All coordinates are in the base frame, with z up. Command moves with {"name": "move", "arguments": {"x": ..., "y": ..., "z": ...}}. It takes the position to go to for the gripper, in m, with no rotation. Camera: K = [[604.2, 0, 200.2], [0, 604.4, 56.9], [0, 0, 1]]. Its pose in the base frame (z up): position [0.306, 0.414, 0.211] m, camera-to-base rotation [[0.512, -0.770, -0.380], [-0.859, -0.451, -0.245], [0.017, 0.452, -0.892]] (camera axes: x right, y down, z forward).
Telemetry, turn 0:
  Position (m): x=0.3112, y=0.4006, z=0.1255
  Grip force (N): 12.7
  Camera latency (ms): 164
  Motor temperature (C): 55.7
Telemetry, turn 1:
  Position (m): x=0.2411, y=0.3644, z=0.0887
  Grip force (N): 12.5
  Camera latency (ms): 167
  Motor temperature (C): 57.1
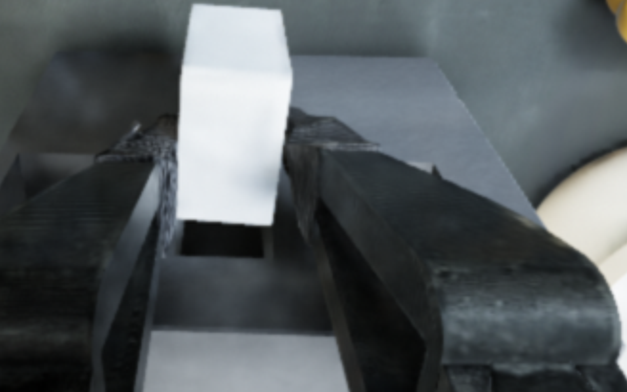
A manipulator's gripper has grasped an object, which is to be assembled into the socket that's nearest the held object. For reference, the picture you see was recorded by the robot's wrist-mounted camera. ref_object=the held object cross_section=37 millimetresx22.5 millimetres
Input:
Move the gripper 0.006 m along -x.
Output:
{"name": "move", "arguments": {"x": 0.2351, "y": 0.3644, "z": 0.0887}}
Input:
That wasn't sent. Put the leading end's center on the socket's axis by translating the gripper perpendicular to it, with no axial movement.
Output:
{"name": "move", "arguments": {"x": 0.2412, "y": 0.3643, "z": 0.0887}}
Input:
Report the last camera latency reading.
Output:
167 ms
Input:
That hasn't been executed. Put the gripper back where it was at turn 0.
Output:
{"name": "move", "arguments": {"x": 0.3112, "y": 0.4006, "z": 0.1255}}
